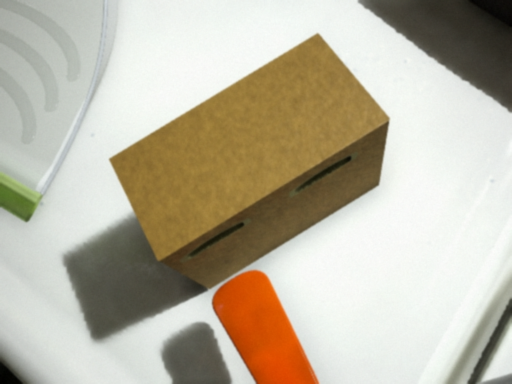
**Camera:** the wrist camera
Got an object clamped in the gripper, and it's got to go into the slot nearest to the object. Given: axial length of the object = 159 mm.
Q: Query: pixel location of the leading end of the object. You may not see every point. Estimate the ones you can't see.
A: [233, 278]
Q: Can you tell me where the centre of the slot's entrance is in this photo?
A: [214, 240]
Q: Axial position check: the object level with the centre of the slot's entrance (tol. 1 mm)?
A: No
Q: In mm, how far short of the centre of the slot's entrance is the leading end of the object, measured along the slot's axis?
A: 13 mm
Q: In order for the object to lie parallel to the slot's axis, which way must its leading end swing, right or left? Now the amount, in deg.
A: Left, 1°
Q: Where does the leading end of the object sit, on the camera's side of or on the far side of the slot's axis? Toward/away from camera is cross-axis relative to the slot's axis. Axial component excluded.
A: Far side
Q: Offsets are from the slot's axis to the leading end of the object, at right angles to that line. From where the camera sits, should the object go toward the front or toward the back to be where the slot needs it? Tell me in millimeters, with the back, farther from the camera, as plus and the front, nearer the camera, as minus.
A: -11 mm
